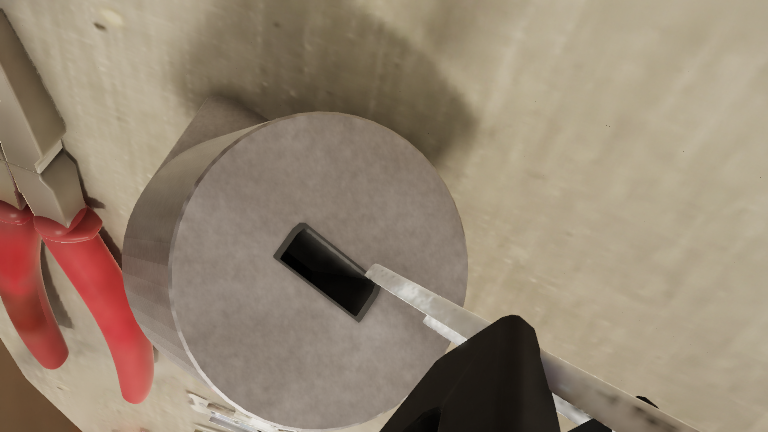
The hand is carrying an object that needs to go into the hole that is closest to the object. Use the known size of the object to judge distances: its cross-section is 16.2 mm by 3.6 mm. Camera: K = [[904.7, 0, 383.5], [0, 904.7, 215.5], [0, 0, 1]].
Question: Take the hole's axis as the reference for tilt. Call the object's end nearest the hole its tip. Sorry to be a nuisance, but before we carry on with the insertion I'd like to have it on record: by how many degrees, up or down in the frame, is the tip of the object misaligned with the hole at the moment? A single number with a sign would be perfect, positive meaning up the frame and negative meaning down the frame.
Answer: +5°

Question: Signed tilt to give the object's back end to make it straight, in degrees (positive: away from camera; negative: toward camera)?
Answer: +11°

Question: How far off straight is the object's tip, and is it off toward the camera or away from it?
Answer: 11°, away from the camera

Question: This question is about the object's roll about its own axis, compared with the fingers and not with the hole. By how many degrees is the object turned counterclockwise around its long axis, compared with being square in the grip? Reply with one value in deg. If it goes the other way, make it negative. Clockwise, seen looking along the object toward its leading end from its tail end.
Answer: 1

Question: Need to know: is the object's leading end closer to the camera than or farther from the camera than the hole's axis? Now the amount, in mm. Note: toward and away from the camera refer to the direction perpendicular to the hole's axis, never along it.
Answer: Farther, 11 mm

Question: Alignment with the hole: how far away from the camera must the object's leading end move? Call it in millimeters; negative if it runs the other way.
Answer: -11

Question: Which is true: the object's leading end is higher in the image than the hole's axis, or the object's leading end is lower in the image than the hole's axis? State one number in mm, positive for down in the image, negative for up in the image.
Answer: 2
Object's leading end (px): x=399, y=292
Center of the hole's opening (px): x=330, y=271
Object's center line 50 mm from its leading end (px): x=479, y=339
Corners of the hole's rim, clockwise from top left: x=303, y=224, x=378, y=283, x=355, y=317, x=279, y=258
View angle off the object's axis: 16°
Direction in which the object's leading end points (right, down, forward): [-0.22, -0.06, 0.97]
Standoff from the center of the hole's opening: 12 mm
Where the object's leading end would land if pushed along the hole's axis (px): x=376, y=288
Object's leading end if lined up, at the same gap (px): x=351, y=274
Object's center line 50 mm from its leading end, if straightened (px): x=541, y=318
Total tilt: 12°
